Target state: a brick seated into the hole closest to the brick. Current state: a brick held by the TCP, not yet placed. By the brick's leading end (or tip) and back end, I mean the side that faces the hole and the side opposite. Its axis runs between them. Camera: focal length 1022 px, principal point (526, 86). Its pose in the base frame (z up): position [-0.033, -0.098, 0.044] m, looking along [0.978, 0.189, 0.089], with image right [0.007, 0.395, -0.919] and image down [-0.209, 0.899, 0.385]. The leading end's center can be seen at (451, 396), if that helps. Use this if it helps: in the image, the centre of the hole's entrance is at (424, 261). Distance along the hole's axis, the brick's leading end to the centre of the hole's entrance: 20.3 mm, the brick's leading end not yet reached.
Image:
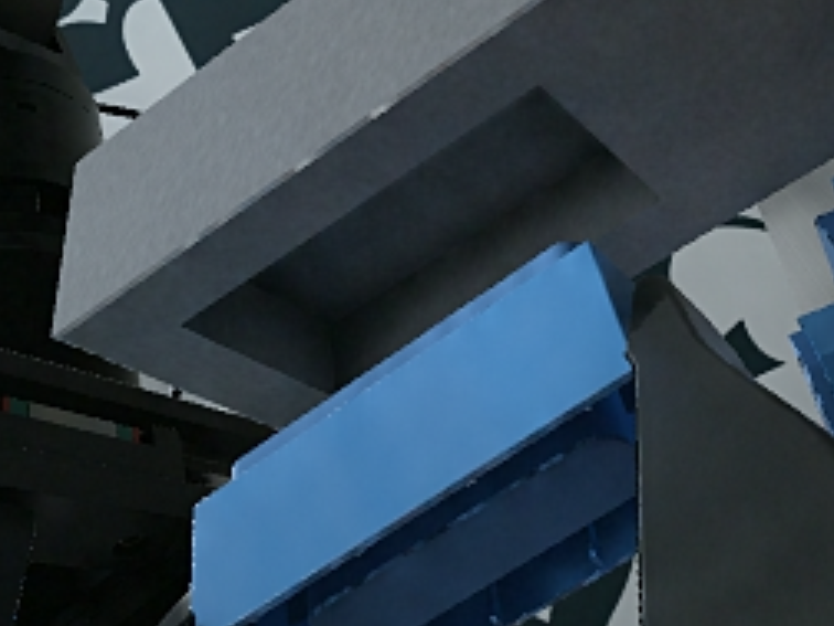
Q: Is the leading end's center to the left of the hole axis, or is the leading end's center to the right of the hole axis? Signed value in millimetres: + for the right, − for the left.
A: +0.4

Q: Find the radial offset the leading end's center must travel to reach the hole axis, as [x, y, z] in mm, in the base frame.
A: [-2.2, -3.3, -0.9]

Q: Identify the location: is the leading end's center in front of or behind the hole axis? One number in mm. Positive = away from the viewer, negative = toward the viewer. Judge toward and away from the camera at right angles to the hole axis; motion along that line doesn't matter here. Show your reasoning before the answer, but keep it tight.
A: Leading end at (451, 396), hole at (424, 261)
Gap along the axis ≈ 20.3 mm
Pushed straight in, it lands at (429, 277)
Its miss has a component of 16.3 px away from the viewer
Scale that way ≈ 4.06 px/mm
Offset = 16.3 / 4.06 = 4.0 mm
=> +4.0

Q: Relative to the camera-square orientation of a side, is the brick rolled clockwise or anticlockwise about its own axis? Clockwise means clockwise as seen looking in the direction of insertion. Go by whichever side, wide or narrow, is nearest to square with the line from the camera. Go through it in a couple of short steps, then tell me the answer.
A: Across its leading end, its midline runs from (290, 501) to (624, 281)
Square to the camera, that would run from (235, 447) to (654, 347)
So it's rolled about 31° anticlockwise
=> Anticlockwise

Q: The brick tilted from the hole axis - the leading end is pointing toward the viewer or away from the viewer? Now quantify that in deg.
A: Away, 7°

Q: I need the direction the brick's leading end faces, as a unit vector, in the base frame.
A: [0.89, -0.45, 0.05]
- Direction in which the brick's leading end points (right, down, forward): [-0.22, -0.57, 0.79]
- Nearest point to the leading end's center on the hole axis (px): (445, 381)
